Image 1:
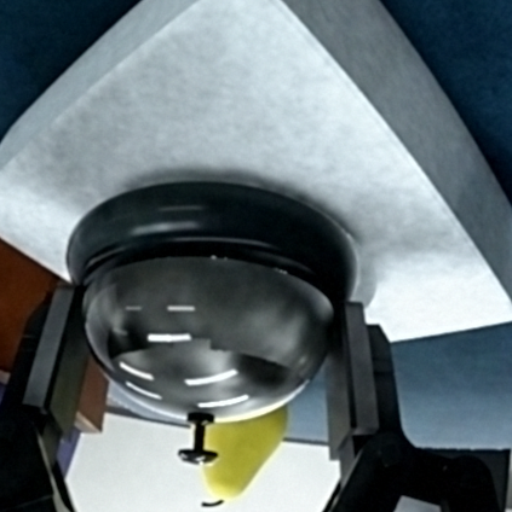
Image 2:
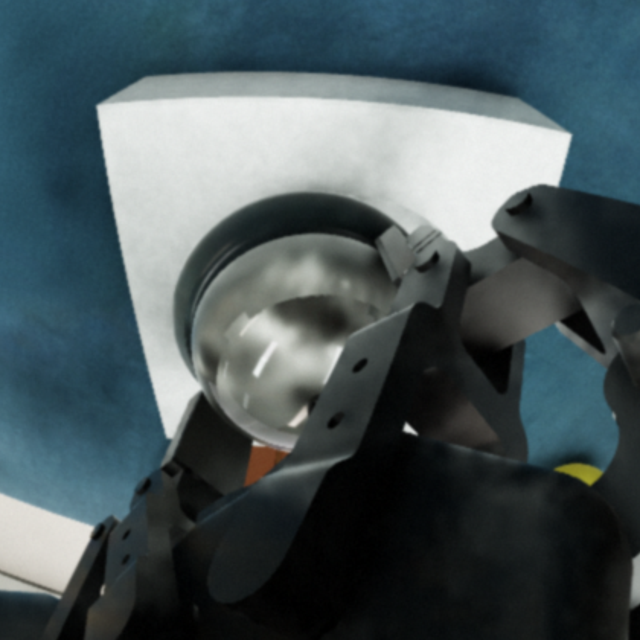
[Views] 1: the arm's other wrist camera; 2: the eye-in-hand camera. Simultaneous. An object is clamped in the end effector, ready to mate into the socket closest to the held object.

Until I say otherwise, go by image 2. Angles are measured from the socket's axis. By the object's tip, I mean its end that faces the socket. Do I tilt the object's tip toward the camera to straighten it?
Yes.
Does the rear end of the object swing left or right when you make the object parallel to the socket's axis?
Left
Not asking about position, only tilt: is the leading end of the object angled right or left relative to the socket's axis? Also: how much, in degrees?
Left, 7°
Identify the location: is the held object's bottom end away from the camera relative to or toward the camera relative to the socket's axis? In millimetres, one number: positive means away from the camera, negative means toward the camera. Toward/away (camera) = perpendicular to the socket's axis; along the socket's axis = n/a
-4
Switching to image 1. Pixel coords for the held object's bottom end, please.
(211, 272)
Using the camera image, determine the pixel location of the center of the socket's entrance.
(239, 272)
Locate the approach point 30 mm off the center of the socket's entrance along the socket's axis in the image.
(215, 363)
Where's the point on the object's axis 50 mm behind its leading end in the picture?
(197, 450)
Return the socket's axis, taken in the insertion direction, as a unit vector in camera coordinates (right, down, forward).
[0.25, -0.81, 0.53]
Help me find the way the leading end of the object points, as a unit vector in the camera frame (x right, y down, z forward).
[0.07, -0.82, 0.57]
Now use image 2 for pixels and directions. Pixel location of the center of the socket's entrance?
(344, 313)
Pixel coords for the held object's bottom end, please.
(305, 318)
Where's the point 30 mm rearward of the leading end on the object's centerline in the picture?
(315, 377)
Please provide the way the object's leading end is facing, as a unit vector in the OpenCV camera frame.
[-0.04, -0.56, 0.83]
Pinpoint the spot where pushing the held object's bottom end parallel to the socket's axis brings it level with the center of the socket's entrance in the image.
(306, 303)
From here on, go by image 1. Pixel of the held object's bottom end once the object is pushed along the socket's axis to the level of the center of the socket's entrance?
(218, 249)
